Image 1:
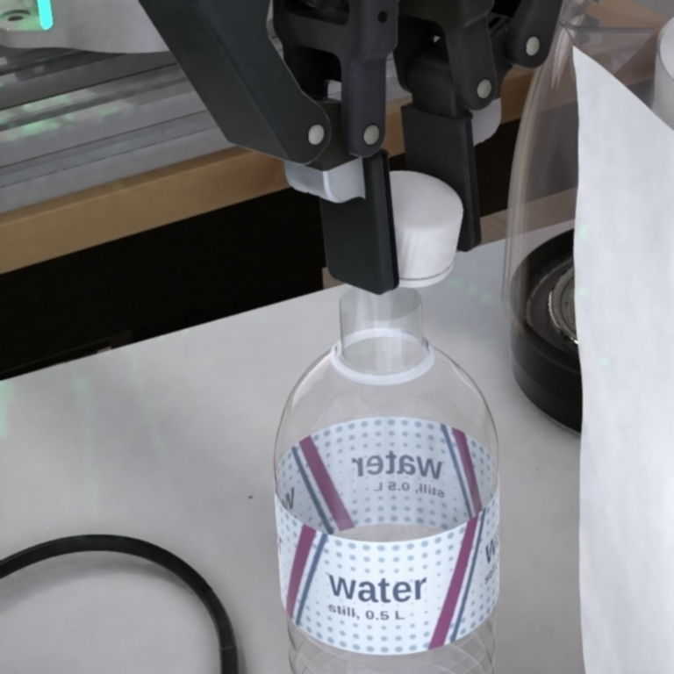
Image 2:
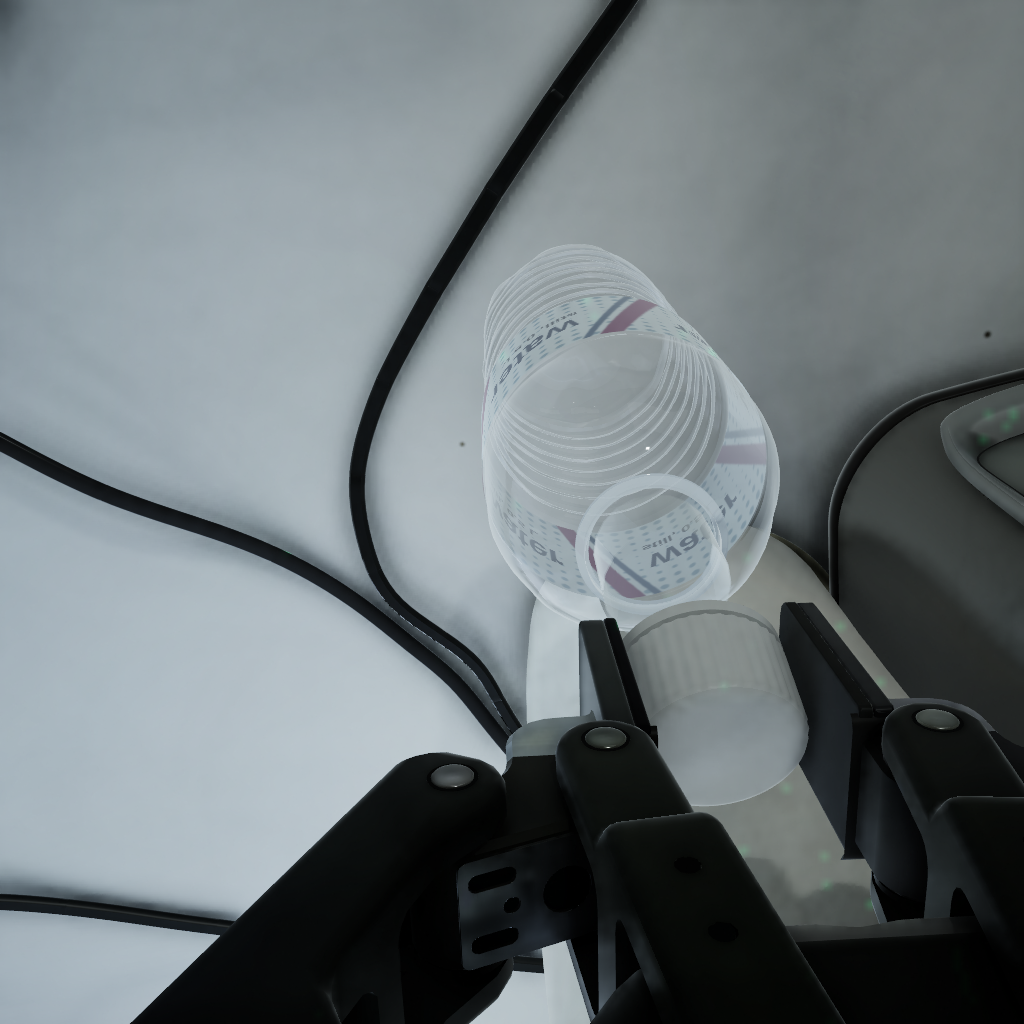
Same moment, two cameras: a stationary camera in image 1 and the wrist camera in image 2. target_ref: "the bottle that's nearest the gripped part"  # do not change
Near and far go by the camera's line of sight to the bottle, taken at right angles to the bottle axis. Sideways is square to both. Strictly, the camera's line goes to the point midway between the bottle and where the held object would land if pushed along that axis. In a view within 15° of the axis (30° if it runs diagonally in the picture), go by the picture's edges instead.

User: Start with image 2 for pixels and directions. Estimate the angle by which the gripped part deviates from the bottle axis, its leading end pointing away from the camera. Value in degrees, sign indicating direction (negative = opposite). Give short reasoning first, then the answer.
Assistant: If it were straight, the gripped part would be seen about 33° from end-on
It's seen about 46° from end-on
Its back end leans 46 - 33 = 13° further from the camera, so its leading end points nearer to the camera
Final answer: -13
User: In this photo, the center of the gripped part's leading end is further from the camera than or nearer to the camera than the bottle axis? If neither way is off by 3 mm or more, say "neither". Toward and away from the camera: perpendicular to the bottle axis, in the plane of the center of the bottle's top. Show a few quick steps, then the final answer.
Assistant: Image 2: leading end at (696, 664), bottle at (666, 587)
Image 1: leading end at (401, 254), bottle at (380, 300)
Let g be the gap along the axis, d the offset away from image 2's camera, and s the offset to the right in image 2
s ≈ 0.3 mm
In image 2 it looks 13.1 mm out along the axis: 0.48 g + 0.88 d = 13.1
In image 1 it looks 11.8 mm out along the axis: 0.87 g - 0.23 d + 0.43 s = 11.8
Solving: g = 15.2 mm, d = 6.6 mm
Final answer: Further
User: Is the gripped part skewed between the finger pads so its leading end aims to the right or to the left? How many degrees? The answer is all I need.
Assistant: 0°
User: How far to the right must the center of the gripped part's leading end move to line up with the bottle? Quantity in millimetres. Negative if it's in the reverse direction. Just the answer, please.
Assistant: -0.3
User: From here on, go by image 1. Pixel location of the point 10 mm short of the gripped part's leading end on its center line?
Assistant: (407, 224)
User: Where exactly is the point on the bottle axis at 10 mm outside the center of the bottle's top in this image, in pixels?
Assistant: (379, 267)
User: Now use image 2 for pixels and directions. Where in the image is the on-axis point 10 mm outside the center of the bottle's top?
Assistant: (676, 615)
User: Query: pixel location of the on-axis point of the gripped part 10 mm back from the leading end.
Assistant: (708, 710)
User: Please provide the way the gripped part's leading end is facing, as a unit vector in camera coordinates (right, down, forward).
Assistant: [-0.05, -0.59, 0.80]
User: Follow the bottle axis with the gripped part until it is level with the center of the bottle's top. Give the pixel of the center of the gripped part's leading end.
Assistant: (679, 619)
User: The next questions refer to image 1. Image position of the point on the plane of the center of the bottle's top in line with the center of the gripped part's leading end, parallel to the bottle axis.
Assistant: (402, 304)
